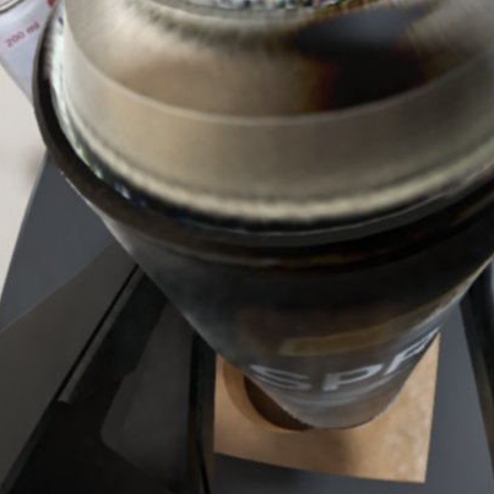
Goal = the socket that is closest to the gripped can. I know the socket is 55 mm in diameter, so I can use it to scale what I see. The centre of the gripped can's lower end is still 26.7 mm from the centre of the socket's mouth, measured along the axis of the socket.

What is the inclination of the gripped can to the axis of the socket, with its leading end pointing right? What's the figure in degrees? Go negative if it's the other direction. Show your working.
Leading end at [335, 358]
50 mm back along its center line: [333, 324]
If it were straight, that would be at [317, 337]
The difference has a component of 15.5 px right
At about 3.73 px/mm, that's 15.5 / 3.73 = 4.2 mm
Its back end leans asin(4.2 / 50) = 5° that way, so its leading end points left
So: -5
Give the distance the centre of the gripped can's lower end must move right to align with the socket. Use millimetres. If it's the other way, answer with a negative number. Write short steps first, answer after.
Leading end at [335, 358], socket at [286, 368]
Gap along the axis ≈ 26.7 mm
Pushed straight in, it lands at [342, 365]
Its miss has a component of 55.5 px right
Scale that way ≈ 2.46 px/mm
Offset = 55.5 / 2.46 = 22.6 mm
So: -22.6
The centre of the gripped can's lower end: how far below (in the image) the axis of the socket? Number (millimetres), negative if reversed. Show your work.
Leading end at [335, 358], socket at [286, 368]
Gap along the axis ≈ 26.7 mm
Pushed straight in, it lands at [342, 365]
Its miss has a component of 2.6 px up in the image
Scale that way ≈ 2.34 px/mm
Offset = 2.6 / 2.34 = 1.1 mm
So: -1.1
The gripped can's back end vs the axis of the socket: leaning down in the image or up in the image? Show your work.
Leading end at [335, 358]
50 mm back along its center line: [333, 324]
If it were straight, that would be at [317, 337]
The difference has a component of 12.7 px up in the image
At about 3.54 px/mm, that's 12.7 / 3.54 = 3.6 mm
Its back end leans asin(3.6 / 50) = 4° that way, so its leading end points down in the image
So: up
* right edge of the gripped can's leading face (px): [410, 356]
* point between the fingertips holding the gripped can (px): [325, 190]
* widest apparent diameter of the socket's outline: 131 px
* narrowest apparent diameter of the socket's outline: 127 px
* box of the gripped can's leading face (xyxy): [262, 290, 409, 429]
